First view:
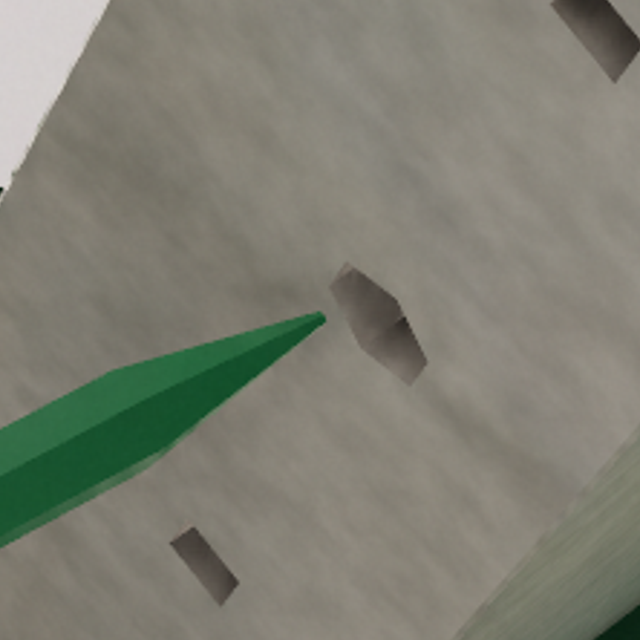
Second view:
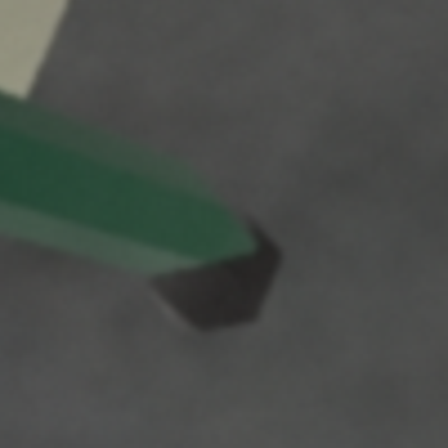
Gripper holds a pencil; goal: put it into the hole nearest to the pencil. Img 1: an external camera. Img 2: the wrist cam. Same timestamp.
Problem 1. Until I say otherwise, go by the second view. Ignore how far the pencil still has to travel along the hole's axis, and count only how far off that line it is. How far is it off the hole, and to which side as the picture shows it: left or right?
3.4 mm to the right
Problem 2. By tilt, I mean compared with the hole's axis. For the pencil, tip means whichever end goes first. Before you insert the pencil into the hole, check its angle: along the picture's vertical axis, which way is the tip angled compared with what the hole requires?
Up
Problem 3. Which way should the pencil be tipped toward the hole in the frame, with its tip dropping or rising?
dropping
